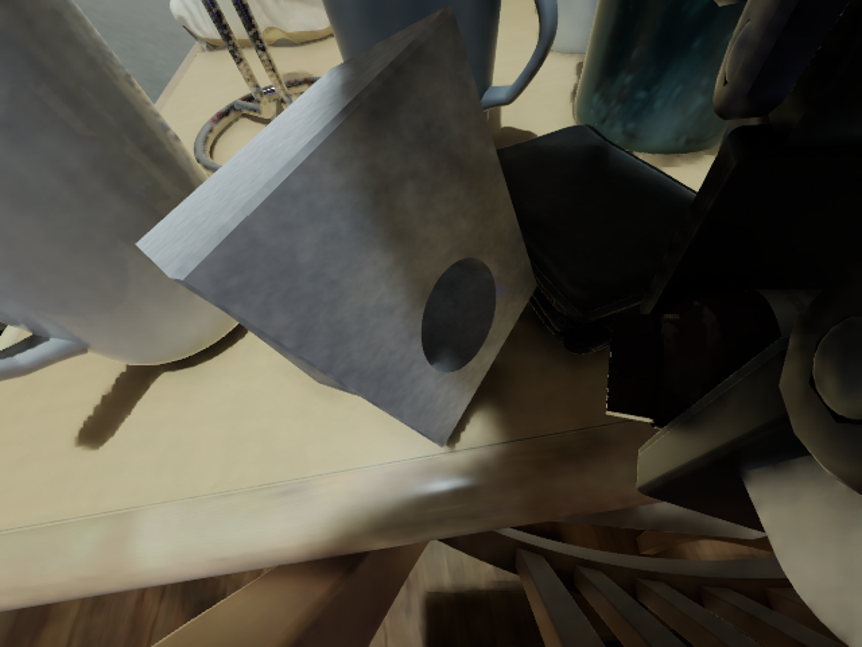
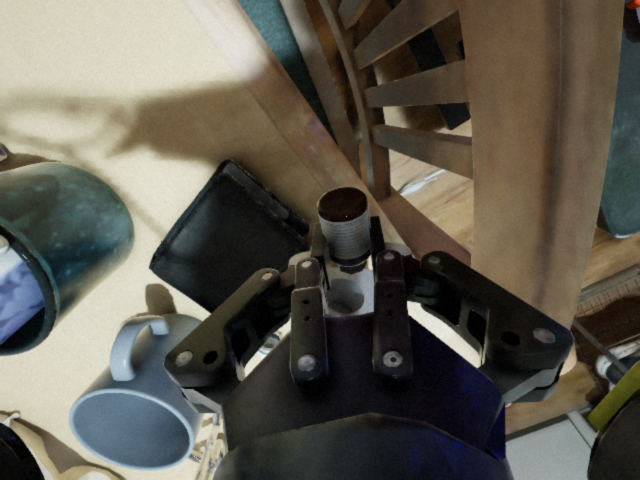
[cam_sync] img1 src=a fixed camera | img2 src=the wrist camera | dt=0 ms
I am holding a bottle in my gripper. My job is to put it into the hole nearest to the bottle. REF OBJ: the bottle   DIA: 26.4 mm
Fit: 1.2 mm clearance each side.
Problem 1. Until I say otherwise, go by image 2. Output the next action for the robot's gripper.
Tilt the bottle's rear end 17 degrees to the right, pivoting on its leading end. Then slide it straight in.
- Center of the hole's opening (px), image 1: [463, 317]
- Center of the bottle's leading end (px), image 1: [608, 364]
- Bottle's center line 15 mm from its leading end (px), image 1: [721, 375]
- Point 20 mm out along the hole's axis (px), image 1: [540, 341]
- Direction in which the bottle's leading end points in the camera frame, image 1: [-0.87, -0.05, 0.50]
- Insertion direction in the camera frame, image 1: [-0.72, -0.26, 0.65]
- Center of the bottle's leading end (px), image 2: [352, 263]
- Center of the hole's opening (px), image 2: [343, 295]
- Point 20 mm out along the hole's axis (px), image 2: [348, 276]
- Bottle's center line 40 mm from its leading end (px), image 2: [343, 210]
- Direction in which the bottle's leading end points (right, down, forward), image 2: [0.18, 0.73, 0.66]
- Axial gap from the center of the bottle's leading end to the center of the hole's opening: 0.0327 m
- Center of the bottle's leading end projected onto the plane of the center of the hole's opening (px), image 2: [343, 294]
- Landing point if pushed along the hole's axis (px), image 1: [464, 318]
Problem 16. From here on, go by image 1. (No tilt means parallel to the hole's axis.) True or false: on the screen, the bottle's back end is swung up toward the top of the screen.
True
